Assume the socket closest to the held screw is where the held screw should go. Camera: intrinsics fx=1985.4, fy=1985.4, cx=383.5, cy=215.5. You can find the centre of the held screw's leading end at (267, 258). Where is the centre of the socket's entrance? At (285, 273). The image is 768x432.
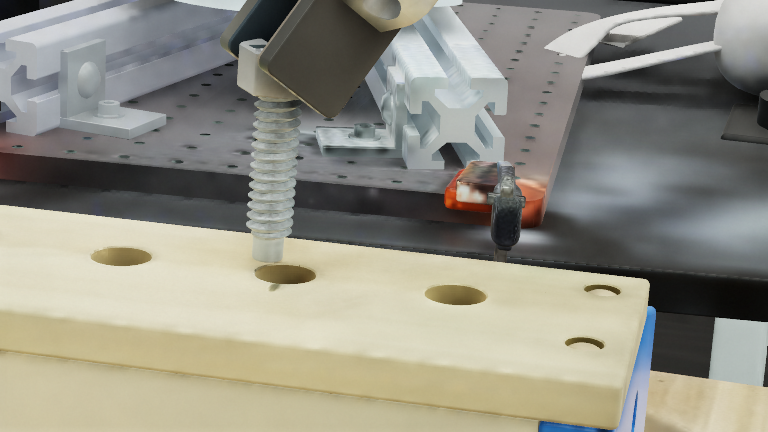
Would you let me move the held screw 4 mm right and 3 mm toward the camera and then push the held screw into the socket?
Yes. It's already straight, so go ahead.
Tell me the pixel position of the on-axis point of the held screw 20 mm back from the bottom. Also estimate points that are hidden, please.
(272, 177)
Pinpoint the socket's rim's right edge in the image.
(316, 274)
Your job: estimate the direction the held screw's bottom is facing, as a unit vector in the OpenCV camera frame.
[-0.09, 0.95, 0.29]
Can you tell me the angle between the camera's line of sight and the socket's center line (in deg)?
71°
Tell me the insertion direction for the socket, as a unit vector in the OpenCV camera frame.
[-0.05, 0.95, 0.30]
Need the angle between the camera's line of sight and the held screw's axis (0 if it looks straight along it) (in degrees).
72°
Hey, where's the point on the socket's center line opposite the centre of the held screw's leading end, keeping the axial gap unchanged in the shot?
(285, 263)
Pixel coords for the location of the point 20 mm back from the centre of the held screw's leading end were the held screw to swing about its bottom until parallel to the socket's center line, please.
(270, 177)
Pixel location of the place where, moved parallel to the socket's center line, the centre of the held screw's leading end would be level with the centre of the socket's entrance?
(266, 268)
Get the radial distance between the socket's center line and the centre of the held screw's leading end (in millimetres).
5 mm
